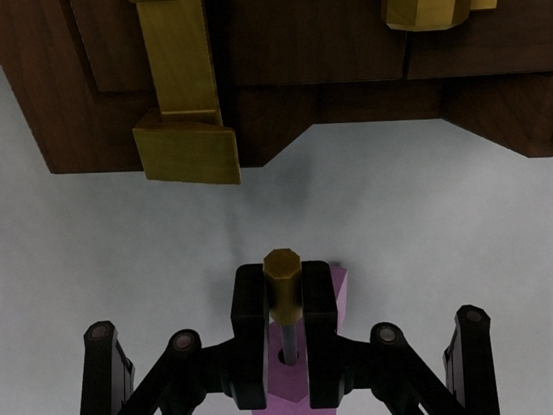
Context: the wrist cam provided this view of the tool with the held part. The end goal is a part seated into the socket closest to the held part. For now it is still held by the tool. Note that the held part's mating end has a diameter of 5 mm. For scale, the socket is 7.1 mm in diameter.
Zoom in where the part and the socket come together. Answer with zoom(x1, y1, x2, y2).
zoom(220, 290, 340, 410)
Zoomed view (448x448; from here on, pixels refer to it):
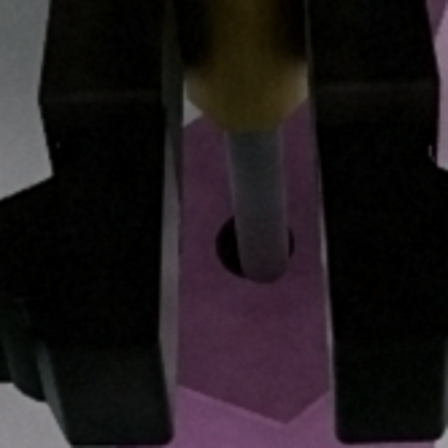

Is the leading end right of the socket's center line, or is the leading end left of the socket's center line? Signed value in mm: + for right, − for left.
0.9

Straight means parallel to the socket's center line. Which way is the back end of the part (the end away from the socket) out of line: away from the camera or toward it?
Toward it

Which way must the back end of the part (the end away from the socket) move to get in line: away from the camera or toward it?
Away from the camera

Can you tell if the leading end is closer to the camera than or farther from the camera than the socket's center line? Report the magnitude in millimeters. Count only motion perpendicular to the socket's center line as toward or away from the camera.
3.5 mm closer

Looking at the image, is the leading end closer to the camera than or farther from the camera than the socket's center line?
closer
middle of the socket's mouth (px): (254, 243)
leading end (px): (265, 264)
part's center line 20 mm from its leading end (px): (257, 178)
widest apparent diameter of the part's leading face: 49 px
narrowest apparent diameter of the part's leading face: 48 px
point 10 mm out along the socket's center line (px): (249, 184)
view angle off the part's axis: 22°
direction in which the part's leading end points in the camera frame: [0.06, 0.68, 0.73]
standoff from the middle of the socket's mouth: 1.5 mm
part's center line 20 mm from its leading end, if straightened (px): (255, 139)
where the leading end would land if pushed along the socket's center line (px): (265, 273)
